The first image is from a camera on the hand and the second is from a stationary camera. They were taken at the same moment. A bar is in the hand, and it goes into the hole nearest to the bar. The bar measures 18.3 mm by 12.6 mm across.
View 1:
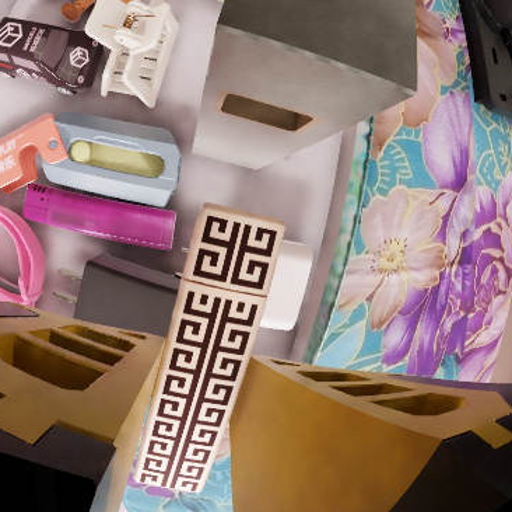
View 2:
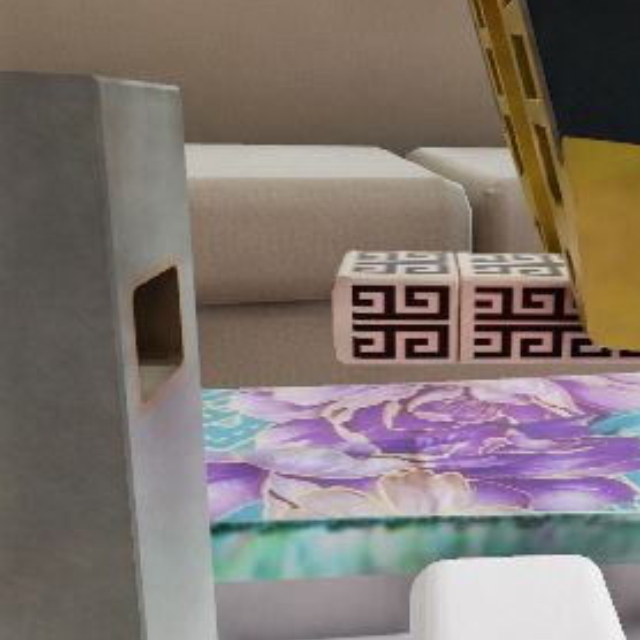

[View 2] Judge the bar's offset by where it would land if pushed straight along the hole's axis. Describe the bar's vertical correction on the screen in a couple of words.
Move it down
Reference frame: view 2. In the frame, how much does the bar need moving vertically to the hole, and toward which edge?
4 mm, toward the bottom edge
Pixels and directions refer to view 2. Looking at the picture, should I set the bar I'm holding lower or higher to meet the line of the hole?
lower
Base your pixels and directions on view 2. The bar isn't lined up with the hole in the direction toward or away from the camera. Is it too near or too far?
Too near
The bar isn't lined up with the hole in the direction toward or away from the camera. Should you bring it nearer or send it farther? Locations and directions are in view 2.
Farther
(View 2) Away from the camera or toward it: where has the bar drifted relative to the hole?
Toward it
